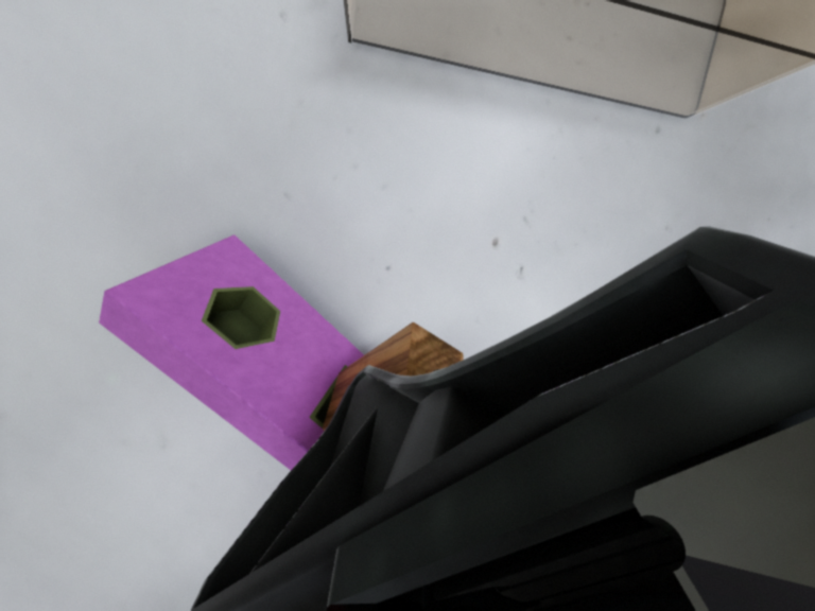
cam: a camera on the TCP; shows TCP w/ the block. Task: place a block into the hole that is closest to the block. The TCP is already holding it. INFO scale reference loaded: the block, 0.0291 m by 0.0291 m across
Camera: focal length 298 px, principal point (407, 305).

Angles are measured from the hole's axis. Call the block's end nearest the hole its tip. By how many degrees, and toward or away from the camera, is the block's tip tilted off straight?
3 degrees, away from the camera.
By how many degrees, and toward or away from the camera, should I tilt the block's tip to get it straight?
3 degrees, toward the camera.
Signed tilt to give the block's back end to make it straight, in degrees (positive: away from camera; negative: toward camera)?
+3°
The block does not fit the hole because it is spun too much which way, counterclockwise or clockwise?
counterclockwise
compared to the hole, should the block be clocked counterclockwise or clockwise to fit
clockwise
